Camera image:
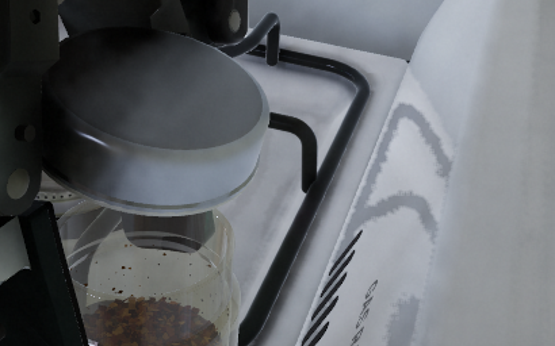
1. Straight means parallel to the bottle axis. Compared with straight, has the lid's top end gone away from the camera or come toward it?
Toward

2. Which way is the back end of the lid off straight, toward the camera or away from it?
Toward the camera, by 5°.

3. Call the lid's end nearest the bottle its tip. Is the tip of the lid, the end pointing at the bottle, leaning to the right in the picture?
No
